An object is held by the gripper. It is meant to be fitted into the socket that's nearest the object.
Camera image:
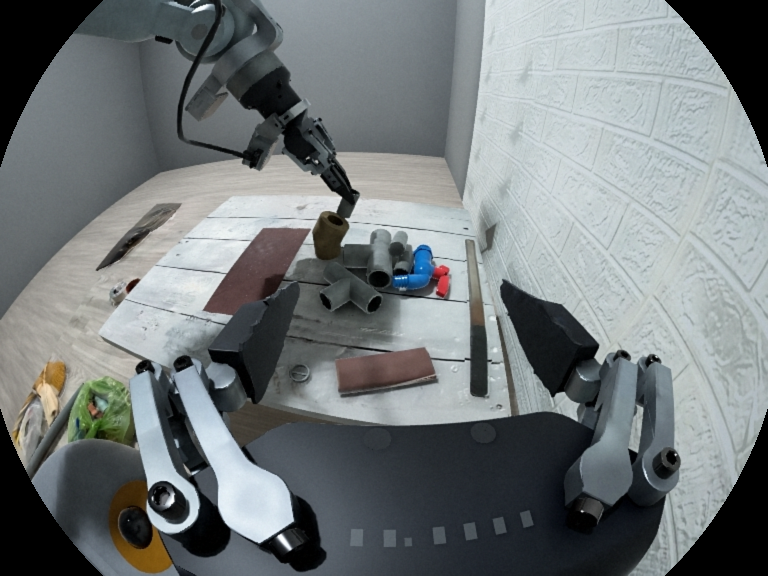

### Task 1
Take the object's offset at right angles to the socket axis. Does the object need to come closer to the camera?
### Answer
Yes.
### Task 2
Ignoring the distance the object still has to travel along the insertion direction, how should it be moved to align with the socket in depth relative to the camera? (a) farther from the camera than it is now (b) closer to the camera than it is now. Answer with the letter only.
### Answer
b
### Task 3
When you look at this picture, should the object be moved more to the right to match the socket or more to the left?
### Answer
left
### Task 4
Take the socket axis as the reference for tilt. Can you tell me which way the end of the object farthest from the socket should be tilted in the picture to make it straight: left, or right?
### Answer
Right
